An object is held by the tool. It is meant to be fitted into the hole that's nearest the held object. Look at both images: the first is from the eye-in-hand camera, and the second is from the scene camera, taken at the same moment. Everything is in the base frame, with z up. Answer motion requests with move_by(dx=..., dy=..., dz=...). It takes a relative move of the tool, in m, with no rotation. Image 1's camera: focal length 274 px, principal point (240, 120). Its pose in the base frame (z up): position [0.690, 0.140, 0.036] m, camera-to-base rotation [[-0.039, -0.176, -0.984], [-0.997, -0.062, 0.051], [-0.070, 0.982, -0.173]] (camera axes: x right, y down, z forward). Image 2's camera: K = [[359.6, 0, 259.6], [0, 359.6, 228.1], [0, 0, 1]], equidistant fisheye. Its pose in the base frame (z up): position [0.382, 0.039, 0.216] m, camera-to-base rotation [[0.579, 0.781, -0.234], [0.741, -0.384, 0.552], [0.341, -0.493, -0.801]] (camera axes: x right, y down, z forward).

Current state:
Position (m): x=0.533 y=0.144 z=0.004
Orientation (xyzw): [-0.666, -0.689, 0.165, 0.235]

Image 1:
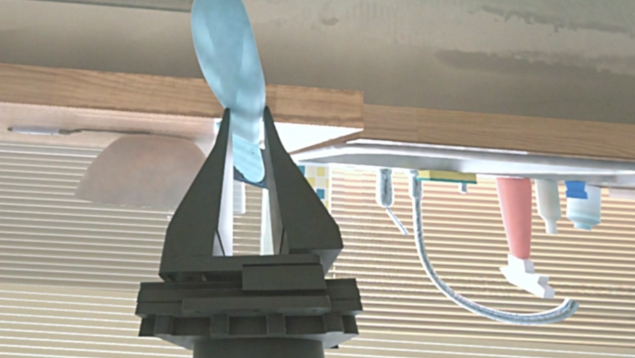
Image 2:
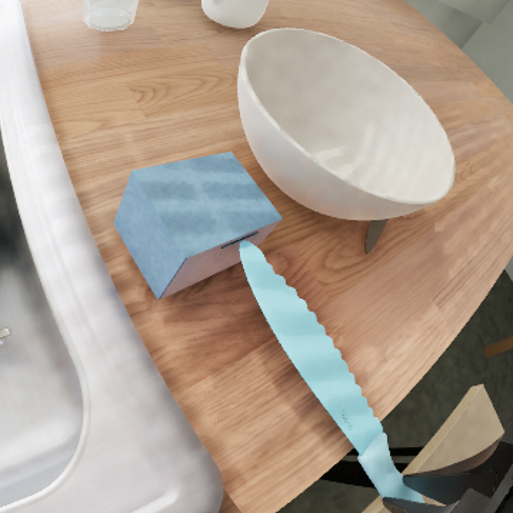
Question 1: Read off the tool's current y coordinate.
0.144
